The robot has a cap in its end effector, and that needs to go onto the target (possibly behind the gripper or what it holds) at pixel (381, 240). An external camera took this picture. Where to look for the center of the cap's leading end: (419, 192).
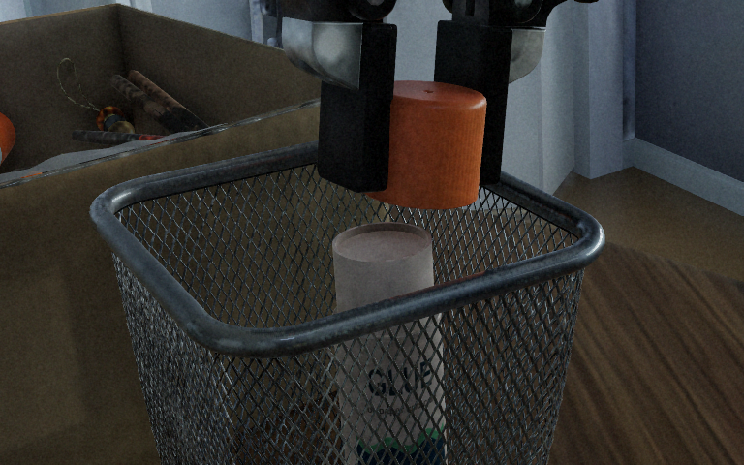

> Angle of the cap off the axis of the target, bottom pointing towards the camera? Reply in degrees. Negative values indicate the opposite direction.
5
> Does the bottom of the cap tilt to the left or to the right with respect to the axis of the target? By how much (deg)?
Left, 8 degrees
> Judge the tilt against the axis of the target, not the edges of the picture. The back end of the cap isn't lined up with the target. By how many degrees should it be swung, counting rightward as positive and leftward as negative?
-8°
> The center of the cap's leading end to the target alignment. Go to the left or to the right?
Left
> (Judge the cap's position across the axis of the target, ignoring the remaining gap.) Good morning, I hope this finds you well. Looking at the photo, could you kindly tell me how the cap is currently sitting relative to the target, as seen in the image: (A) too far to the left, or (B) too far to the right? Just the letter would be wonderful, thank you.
B
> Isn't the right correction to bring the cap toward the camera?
Yes
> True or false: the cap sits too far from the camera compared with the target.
True
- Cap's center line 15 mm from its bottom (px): (424, 130)
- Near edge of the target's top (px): (382, 262)
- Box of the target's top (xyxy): [332, 221, 431, 262]
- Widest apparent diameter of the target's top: 100 px
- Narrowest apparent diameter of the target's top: 40 px
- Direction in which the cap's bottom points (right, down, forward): [-0.07, 0.95, 0.31]
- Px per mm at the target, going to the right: 4.2
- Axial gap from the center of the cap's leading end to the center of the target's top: 11.1 mm
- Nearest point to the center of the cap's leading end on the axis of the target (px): (379, 197)
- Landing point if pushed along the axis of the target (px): (421, 235)
